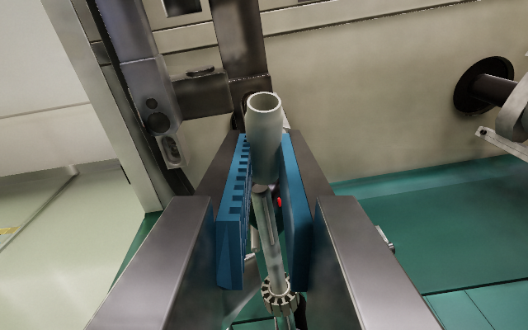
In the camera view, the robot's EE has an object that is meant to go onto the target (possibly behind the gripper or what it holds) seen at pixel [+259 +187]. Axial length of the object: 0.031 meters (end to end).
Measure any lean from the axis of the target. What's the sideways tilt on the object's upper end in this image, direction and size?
Right, 6°
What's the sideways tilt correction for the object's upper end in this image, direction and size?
Left, 6°
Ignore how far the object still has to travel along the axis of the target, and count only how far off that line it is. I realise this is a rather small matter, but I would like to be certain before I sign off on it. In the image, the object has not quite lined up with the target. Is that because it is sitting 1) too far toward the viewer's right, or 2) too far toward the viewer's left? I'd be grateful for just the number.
1
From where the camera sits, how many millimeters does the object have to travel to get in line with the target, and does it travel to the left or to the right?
3 mm, to the left
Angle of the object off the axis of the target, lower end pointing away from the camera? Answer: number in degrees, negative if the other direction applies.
+20
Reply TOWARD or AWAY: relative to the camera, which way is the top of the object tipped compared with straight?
TOWARD
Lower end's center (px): (264, 173)
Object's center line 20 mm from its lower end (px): (264, 131)
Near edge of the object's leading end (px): (266, 186)
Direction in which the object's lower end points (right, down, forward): [0.00, 0.65, 0.76]
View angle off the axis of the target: 55°
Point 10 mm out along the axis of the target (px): (254, 164)
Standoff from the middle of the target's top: 6 mm
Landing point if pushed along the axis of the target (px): (266, 186)
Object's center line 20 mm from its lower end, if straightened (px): (254, 120)
